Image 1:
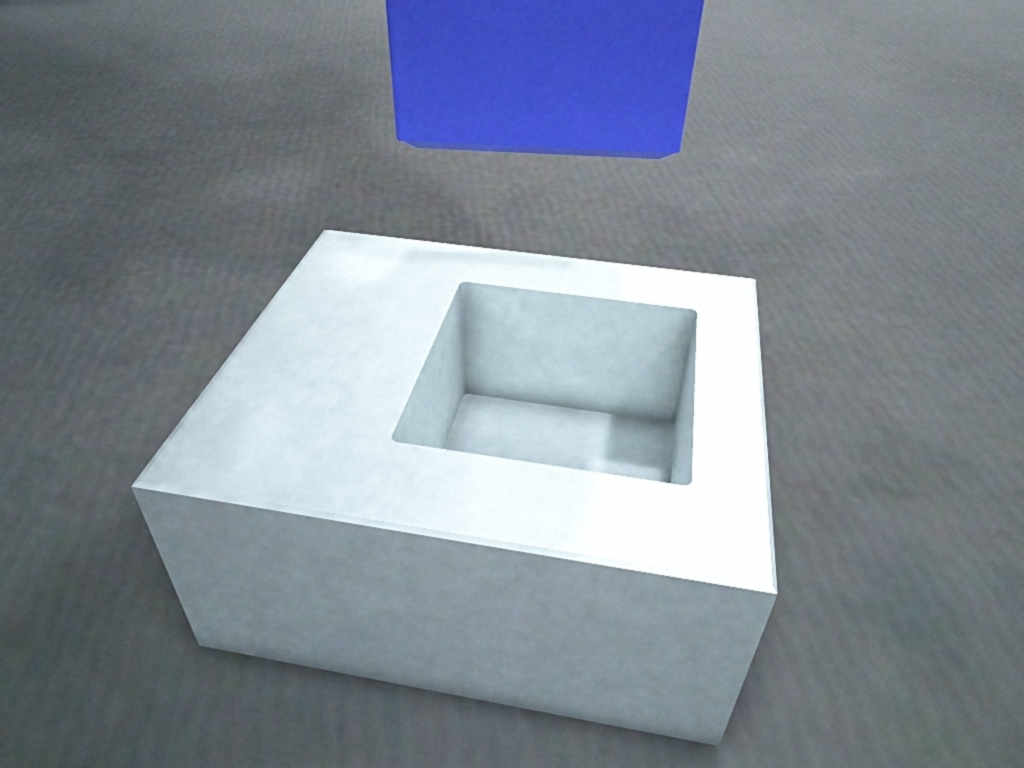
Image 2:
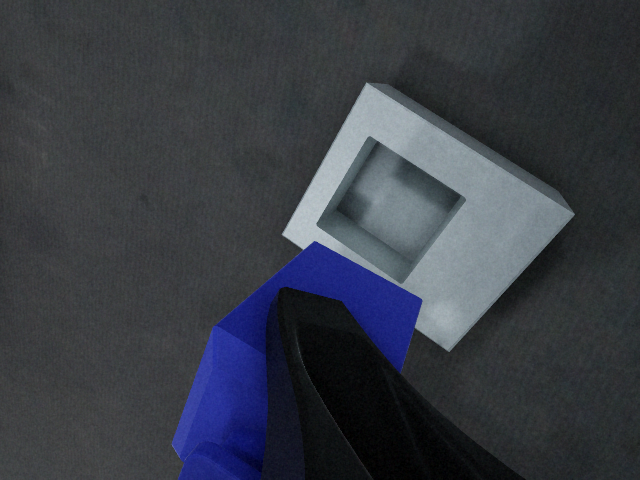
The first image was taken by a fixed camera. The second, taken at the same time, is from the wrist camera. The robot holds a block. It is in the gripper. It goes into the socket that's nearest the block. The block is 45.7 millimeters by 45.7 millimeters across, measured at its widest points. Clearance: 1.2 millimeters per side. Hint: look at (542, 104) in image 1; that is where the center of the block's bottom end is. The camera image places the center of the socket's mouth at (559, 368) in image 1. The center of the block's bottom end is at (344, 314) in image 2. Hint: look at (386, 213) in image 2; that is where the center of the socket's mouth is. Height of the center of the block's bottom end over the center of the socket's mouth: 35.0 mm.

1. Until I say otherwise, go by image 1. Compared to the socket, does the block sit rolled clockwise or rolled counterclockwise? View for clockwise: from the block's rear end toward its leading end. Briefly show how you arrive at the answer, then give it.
Across its leading end, its midline runs from (421, 99) to (665, 109)
Matched to the socket, that would run from (424, 93) to (665, 115)
So it's rolled about 7° counterclockwise
Answer: counterclockwise

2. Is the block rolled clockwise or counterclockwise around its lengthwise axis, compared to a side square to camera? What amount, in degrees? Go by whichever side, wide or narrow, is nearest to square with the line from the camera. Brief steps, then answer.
Across its leading end, its midline runs from (421, 99) to (665, 109)
Square to the camera, that would run from (420, 100) to (665, 108)
So it's rolled about 2° clockwise
Answer: 2 degrees clockwise

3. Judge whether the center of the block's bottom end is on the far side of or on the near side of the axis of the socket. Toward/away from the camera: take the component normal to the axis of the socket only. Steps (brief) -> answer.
Image 1: leading end at (542, 104), socket at (559, 368)
Image 2: leading end at (344, 314), socket at (386, 213)
Let g be the gap along the axis, d the offset away from image 1's camera, and s the offset to the right in image 1
s ≈ -5.6 mm
In image 1 it looks 48.0 mm out along the axis: 0.78 g + 0.63 d + 0.02 s = 48.0
In image 2 it looks 40.7 mm out along the axis: 0.32 g + 0.92 d + 0.21 s = 40.7
Solving: g = 34.7 mm, d = 33.5 mm
Answer: far side

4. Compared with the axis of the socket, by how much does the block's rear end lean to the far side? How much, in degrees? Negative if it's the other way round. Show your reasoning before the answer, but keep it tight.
If it were straight, the block would be seen about 69° from end-on
It's seen about 69° from end-on
Its rear end leans 69 - 69 = 0°
Answer: 0

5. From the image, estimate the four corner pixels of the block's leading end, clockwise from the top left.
(438, 58), (657, 67), (675, 164), (399, 151)

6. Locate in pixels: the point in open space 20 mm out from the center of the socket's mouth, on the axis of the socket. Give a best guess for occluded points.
(565, 273)

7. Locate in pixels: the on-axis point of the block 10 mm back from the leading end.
(544, 48)

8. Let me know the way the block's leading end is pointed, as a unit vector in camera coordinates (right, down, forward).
[-0.02, 0.76, 0.65]

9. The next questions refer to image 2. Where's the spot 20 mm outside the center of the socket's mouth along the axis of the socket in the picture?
(375, 225)

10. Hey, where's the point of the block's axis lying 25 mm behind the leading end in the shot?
(323, 346)

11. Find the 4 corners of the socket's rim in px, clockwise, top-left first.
(368, 135), (467, 199), (401, 284), (315, 225)

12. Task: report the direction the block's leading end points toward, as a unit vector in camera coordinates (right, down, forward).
[0.34, -0.30, 0.89]

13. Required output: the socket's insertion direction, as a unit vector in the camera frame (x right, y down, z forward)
[0.34, -0.30, 0.89]

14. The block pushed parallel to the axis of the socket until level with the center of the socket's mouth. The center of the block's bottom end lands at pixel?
(366, 279)

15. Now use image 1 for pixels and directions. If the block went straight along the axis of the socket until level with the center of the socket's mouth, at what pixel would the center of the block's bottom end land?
(535, 268)
